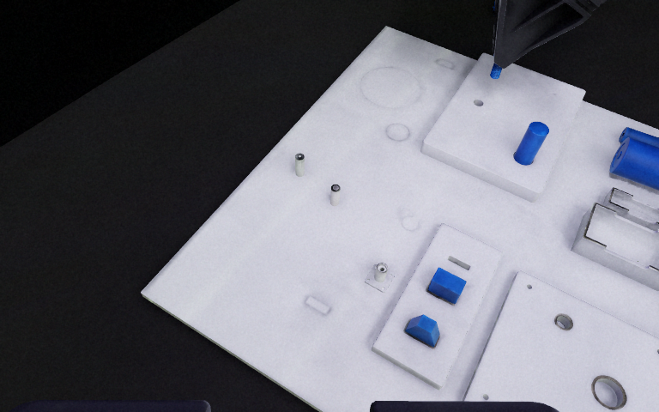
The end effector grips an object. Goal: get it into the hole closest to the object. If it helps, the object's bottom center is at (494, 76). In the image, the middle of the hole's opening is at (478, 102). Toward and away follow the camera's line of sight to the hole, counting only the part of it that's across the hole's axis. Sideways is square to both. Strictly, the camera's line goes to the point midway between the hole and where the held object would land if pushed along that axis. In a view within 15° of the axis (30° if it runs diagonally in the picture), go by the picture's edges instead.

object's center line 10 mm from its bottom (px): (497, 67)
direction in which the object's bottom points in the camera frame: [0.00, 0.60, 0.80]
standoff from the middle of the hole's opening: 31.7 mm
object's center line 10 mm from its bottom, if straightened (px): (498, 67)
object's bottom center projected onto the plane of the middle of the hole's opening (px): (484, 103)
